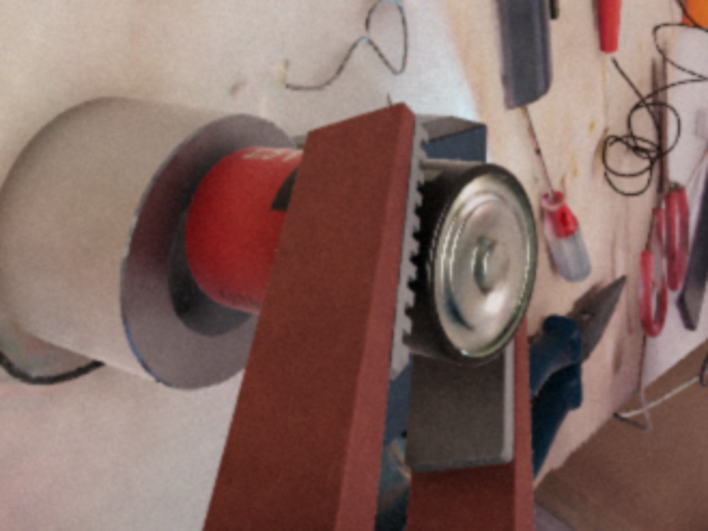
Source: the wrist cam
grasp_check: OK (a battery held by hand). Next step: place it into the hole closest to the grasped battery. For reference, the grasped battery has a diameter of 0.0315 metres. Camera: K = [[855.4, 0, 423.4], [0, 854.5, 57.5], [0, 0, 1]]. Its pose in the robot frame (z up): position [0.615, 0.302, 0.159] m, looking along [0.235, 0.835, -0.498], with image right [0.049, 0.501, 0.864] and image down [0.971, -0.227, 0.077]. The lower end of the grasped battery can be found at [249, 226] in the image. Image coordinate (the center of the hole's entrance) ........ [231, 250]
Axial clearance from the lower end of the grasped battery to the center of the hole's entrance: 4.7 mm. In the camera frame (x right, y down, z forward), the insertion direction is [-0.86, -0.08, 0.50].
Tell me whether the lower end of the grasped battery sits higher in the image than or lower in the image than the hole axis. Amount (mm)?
5.4 mm higher
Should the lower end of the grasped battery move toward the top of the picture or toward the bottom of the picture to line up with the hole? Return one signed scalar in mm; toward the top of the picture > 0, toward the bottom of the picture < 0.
-5.4
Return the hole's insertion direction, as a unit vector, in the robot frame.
[0.00, 0.00, -1.00]
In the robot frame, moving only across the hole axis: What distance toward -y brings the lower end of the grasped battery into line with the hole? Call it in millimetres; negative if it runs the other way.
0.8
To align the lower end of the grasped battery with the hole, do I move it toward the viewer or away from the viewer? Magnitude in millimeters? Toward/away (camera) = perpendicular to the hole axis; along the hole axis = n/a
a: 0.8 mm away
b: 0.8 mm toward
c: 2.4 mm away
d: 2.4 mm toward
c
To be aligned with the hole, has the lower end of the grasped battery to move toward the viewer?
No
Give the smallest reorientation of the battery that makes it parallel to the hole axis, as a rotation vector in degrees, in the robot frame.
[-7, 7, 0]
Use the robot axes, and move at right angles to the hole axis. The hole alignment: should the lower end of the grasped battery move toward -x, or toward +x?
+x
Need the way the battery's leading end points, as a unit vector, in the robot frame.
[0.12, 0.12, -0.99]
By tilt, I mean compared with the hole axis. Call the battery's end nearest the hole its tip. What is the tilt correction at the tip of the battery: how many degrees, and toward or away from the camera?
10° toward the camera
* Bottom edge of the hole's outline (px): [207, 336]
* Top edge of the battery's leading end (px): [268, 149]
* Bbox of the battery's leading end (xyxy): [183, 147, 306, 307]
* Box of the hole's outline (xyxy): [167, 166, 285, 336]
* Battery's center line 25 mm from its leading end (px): [340, 240]
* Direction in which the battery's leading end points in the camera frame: [-0.79, 0.02, 0.62]
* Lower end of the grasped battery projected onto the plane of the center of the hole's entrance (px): [231, 222]
